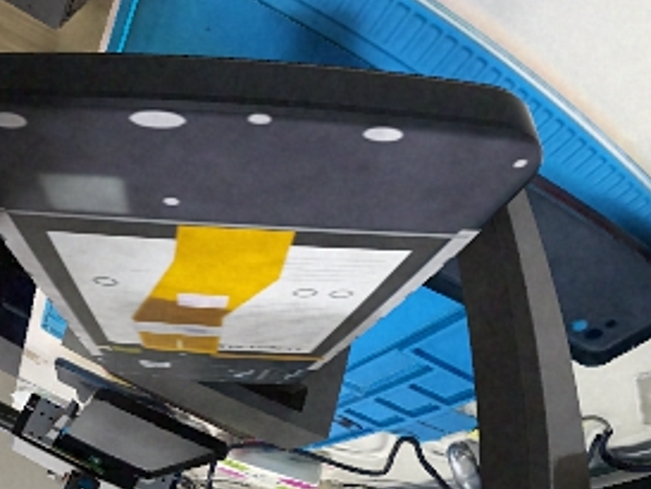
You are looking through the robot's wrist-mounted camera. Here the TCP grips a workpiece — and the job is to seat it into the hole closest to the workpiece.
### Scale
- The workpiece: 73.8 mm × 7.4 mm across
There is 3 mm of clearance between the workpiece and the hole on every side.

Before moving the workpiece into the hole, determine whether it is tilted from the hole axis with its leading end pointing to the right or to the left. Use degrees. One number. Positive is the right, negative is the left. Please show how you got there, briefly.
Leading end at (202, 371)
50 mm back along its center line: (208, 342)
If it were straight, that would be at (258, 331)
The difference has a component of 47.0 px to the left
At about 3.13 px/mm, that's 47.0 / 3.13 = 15.0 mm
Its rear end leans asin(15.0 / 50) = 17° that way, so its leading end points to the right
Answer: 17
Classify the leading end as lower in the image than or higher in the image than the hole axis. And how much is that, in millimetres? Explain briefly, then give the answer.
Leading end at (202, 371), hole at (228, 365)
Gap along the axis ≈ 20.6 mm
Pushed straight in, it lands at (186, 383)
Its miss has a component of 20.2 px toward the bottom of the picture
Scale that way ≈ 2.25 px/mm
Offset = 20.2 / 2.25 = 9.0 mm
Answer: 9.0 mm lower
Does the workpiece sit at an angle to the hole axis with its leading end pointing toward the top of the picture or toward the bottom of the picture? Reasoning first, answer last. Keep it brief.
Leading end at (202, 371)
50 mm back along its center line: (208, 342)
If it were straight, that would be at (258, 331)
The difference has a component of 12.7 px toward the bottom of the picture
At about 3.18 px/mm, that's 12.7 / 3.18 = 4.0 mm
Its rear end leans asin(4.0 / 50) = 5° that way, so its leading end points toward the top of the picture
Answer: up
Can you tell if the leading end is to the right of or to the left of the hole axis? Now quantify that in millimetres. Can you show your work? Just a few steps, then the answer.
Leading end at (202, 371), hole at (228, 365)
Gap along the axis ≈ 20.6 mm
Pushed straight in, it lands at (186, 383)
Its miss has a component of 42.9 px to the left
Scale that way ≈ 2.22 px/mm
Offset = 42.9 / 2.22 = 19.3 mm
Answer: 19.3 mm left
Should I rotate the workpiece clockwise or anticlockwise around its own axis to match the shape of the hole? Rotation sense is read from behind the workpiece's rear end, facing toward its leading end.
clockwise
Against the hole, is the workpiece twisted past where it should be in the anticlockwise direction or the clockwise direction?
anticlockwise
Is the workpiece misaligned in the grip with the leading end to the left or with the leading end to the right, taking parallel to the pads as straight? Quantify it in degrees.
0°
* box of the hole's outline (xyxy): [140, 312, 309, 413]
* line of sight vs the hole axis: 27°
